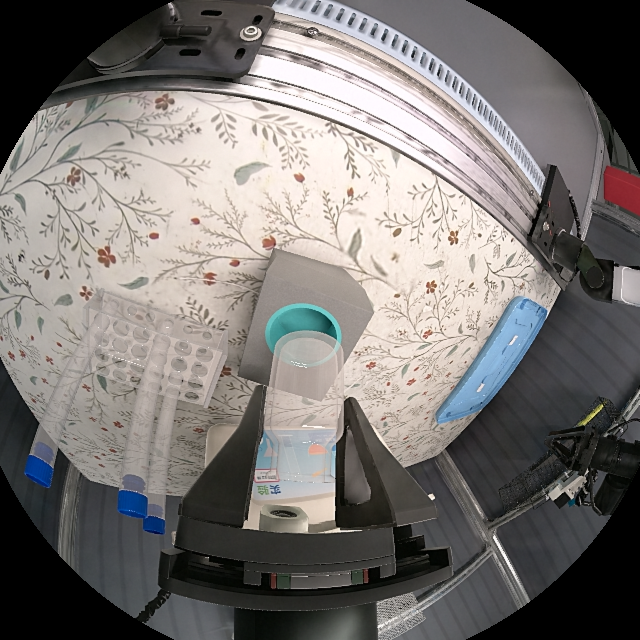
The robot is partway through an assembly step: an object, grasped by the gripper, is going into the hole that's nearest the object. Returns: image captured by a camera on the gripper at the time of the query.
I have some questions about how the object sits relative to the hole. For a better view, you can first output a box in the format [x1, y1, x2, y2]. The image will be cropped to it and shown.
[150, 260, 440, 550]
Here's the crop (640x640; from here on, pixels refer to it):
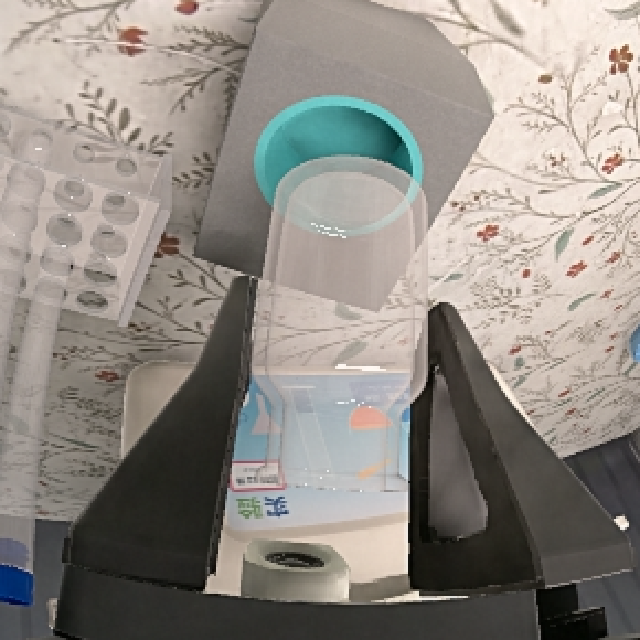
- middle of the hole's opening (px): (337, 172)
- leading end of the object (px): (351, 191)
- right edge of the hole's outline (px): (411, 179)
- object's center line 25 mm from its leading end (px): (345, 272)
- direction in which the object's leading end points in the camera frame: [0.04, -0.79, 0.61]
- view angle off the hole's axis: 34 degrees
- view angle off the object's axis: 59 degrees
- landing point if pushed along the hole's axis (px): (352, 175)
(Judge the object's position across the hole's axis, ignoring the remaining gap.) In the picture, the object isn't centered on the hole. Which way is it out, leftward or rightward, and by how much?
Rightward, 4.7 mm
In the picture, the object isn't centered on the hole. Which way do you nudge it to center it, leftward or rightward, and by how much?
Leftward, 4.7 mm
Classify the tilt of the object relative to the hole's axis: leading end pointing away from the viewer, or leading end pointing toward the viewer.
toward
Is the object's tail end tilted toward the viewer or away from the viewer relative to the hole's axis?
away
